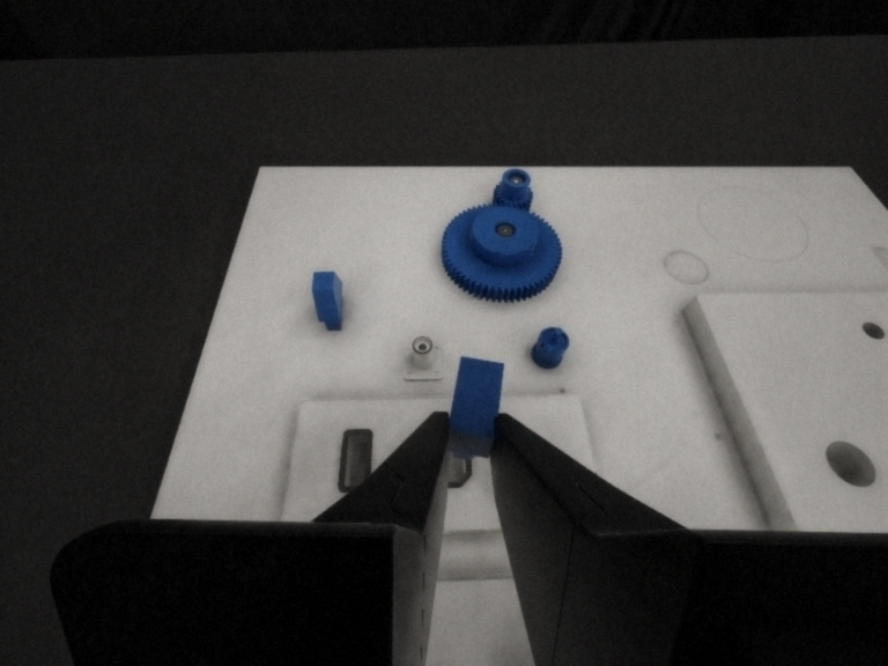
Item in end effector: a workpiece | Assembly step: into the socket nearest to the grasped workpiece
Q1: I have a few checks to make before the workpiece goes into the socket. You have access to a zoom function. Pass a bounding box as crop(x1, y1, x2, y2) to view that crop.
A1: crop(370, 360, 540, 530)
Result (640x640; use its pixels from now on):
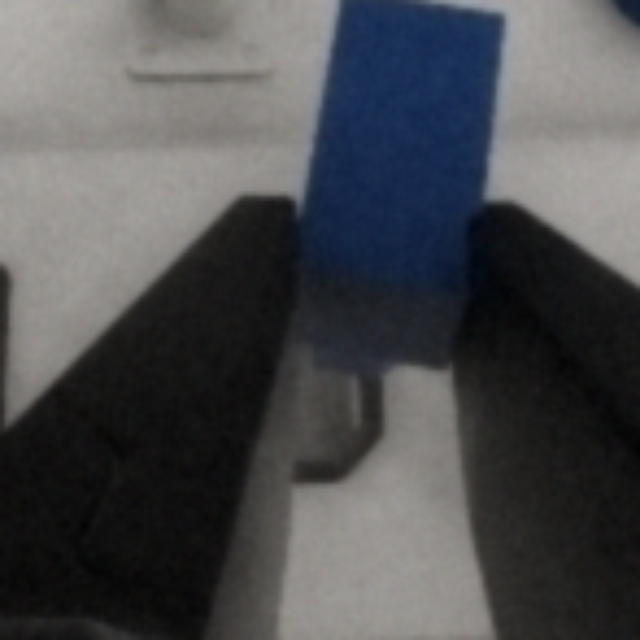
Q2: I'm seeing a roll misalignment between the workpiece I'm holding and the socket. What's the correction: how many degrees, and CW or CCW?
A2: 13.8° CCW
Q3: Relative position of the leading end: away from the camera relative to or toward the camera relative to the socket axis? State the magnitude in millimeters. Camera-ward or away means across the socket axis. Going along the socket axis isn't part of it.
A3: toward, 0.3 mm
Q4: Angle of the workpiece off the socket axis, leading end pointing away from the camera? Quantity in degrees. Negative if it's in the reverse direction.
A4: -1.2
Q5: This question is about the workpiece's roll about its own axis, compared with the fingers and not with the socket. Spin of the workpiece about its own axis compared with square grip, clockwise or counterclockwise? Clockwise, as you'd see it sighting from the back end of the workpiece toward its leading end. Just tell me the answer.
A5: clockwise
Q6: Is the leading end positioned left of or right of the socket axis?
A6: right
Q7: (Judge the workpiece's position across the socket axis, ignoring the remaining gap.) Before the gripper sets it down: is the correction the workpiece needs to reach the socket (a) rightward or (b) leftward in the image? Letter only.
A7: b
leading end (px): x=377, y=271
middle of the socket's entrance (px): x=310, y=365
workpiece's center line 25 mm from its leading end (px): x=402, y=147
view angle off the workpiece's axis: 19.9°
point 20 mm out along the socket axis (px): x=319, y=306
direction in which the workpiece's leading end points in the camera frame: [-0.01, 0.54, 0.84]
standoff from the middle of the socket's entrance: 33.8 mm
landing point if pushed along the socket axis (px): x=351, y=377
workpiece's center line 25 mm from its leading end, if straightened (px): x=406, y=155
